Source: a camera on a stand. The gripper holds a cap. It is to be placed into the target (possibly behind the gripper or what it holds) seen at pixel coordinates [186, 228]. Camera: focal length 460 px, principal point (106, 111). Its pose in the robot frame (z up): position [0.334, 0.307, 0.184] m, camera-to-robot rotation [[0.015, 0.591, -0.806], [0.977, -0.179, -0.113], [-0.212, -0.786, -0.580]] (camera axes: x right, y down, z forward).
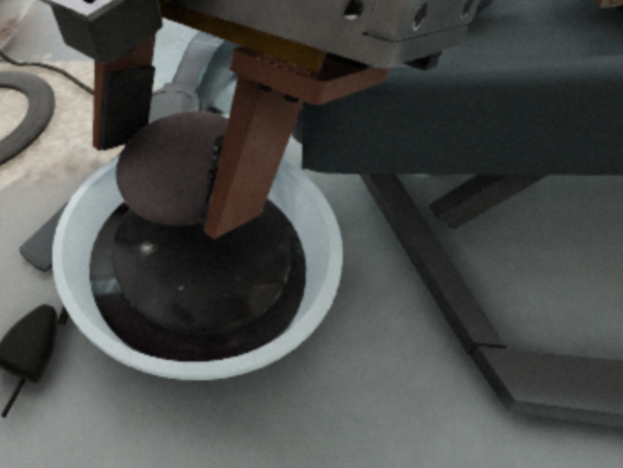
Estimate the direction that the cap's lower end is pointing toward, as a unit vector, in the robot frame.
[-0.10, 0.10, -0.99]
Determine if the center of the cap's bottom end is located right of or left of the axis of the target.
Right
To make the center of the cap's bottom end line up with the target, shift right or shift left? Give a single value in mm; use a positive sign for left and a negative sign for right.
3.1
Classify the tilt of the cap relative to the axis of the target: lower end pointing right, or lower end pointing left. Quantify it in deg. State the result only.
Right, 6 degrees
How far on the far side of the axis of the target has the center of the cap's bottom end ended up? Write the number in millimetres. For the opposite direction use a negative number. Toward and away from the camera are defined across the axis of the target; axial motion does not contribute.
20.3
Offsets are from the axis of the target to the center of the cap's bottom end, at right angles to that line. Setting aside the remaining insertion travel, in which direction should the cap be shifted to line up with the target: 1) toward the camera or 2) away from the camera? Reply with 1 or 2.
1
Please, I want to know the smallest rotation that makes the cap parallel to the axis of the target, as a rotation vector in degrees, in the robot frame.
[-6, -5, 0]
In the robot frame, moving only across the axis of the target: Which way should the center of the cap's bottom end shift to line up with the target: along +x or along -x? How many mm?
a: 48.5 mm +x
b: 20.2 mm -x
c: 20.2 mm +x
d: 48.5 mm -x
c
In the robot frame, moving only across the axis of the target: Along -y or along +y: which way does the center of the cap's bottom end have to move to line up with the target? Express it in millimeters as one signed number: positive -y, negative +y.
3.8
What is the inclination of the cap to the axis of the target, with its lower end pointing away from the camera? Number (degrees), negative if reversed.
6
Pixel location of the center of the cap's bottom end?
(184, 166)
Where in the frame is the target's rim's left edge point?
(62, 243)
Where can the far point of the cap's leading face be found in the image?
(175, 119)
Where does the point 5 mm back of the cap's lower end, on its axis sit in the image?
(181, 159)
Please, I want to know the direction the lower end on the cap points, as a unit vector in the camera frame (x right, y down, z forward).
[0.31, 0.70, 0.64]
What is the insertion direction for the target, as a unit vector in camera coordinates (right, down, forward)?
[0.21, 0.79, 0.58]
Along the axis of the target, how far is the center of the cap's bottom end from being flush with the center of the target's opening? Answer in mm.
14.3 mm
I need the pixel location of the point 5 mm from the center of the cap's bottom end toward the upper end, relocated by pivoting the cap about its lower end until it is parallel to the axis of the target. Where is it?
(183, 157)
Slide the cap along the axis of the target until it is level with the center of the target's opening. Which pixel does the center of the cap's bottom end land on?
(188, 190)
